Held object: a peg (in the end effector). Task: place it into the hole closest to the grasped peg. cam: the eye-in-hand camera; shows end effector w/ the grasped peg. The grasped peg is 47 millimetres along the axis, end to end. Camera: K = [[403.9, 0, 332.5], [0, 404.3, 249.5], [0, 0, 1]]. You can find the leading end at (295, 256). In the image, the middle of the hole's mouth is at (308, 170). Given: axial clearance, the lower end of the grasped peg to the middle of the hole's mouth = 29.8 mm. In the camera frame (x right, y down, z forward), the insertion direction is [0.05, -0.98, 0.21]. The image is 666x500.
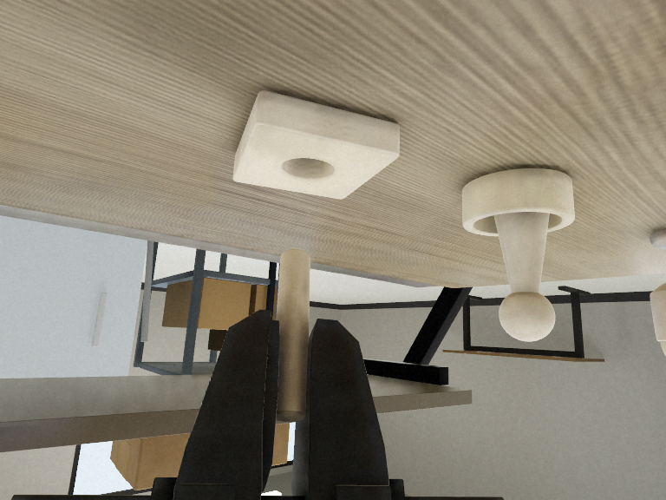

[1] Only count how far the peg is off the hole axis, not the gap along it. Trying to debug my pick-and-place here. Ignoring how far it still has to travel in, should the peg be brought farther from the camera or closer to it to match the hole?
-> Farther
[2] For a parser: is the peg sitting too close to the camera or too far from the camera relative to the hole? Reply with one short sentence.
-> It is too close to the camera.
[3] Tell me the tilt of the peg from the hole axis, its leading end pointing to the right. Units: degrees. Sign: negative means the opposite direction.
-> -1
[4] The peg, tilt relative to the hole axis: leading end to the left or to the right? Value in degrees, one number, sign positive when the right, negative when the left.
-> -1
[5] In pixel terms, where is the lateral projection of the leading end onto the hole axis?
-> (302, 259)
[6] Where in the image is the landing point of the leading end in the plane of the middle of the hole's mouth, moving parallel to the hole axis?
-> (301, 164)
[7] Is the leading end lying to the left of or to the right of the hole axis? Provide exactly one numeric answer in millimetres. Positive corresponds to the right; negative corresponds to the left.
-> -2.1
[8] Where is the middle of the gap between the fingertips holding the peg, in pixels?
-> (291, 332)
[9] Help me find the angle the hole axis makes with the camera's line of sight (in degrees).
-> 67°
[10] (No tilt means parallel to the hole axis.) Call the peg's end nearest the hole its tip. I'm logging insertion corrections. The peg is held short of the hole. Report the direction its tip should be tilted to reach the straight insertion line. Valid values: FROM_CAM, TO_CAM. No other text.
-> TO_CAM
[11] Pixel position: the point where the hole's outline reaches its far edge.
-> (307, 180)
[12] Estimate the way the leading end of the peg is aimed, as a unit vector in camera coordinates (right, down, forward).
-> [-0.02, -0.80, 0.60]
